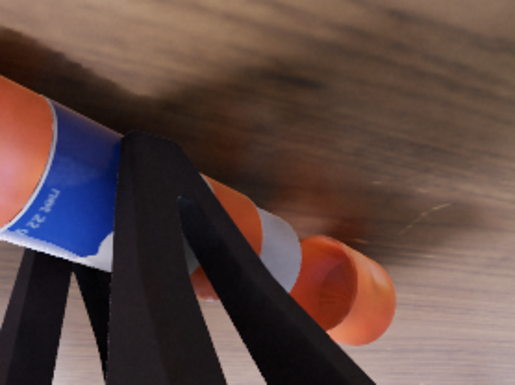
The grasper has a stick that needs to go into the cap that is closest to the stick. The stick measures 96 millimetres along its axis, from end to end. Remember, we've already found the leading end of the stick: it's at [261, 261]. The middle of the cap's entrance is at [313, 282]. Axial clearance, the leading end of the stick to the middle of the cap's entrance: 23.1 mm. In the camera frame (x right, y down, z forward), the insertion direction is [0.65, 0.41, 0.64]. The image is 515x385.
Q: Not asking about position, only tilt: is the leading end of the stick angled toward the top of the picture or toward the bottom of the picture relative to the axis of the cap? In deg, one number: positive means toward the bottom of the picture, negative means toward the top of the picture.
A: -1
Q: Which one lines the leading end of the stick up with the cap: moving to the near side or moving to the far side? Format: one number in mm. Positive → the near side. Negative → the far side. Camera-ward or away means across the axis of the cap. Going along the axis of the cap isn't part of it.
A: +1.8
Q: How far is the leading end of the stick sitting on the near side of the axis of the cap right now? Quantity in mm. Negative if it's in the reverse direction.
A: -1.8
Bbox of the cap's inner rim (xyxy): [275, 238, 354, 330]
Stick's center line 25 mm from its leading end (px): [199, 236]
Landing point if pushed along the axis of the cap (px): [308, 280]
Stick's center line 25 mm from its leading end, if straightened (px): [200, 235]
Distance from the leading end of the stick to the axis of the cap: 1.8 mm
